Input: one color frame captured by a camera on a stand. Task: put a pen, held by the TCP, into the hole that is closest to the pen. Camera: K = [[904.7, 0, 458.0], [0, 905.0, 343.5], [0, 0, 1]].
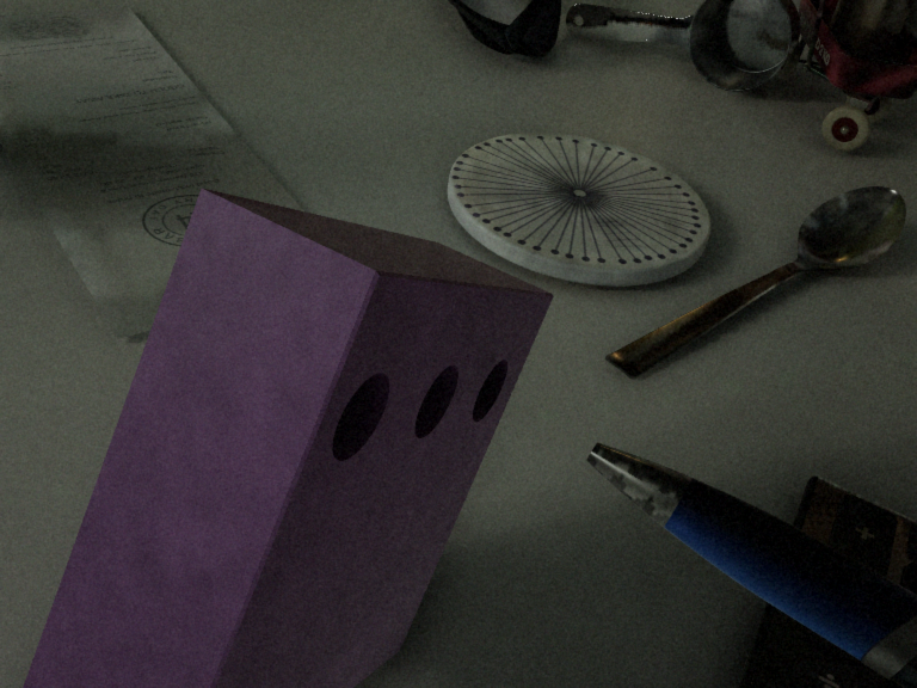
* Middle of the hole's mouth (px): [437, 401]
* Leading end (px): [592, 451]
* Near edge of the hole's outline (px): [425, 396]
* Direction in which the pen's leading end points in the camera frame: [-0.83, -0.49, 0.26]
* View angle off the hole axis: 71.8 degrees
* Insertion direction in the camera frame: [-0.85, -0.42, 0.32]
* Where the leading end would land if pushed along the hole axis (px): [440, 375]
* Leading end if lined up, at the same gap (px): [584, 477]
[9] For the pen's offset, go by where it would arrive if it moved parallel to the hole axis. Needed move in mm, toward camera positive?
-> -5 mm
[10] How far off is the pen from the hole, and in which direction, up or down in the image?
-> 4 mm up
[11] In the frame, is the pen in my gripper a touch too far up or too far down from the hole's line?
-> up
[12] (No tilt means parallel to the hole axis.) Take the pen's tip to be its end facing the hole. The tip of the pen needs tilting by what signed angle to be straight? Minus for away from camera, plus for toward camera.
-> -3.7°
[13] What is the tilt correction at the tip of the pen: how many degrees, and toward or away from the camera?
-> 3.7° away from the camera
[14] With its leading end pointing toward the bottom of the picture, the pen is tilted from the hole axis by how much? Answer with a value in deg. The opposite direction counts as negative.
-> -4.0
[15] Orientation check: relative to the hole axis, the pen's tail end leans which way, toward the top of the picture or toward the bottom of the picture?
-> Down
